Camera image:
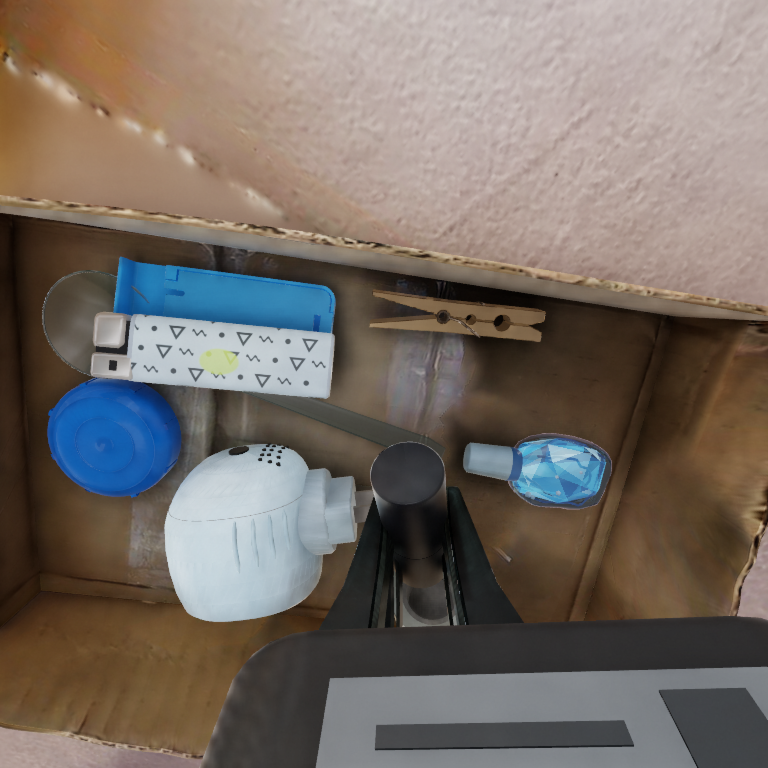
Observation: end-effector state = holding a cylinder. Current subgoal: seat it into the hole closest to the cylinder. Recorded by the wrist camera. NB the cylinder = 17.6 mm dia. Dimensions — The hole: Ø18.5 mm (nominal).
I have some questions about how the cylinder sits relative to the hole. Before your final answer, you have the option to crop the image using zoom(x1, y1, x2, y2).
zoom(350, 410, 590, 650)
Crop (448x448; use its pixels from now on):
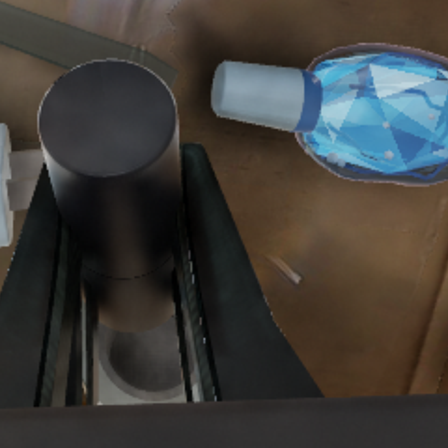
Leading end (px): [132, 280]
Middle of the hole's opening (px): [153, 340]
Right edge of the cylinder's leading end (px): [185, 273]
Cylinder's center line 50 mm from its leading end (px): [107, 117]
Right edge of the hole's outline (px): [201, 334]
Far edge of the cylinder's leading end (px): [126, 230]
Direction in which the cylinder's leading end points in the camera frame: [0.12, 0.68, 0.73]

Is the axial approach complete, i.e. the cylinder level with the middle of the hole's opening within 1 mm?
No
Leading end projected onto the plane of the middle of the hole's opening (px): [142, 346]
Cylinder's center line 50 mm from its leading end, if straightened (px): [108, 114]

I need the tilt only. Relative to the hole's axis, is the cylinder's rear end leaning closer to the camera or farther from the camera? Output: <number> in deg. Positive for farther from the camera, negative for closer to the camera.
-1

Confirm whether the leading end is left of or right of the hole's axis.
Left

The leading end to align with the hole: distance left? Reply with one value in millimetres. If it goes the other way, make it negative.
-2.2

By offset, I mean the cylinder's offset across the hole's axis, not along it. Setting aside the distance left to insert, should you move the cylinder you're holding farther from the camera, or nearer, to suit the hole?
Farther
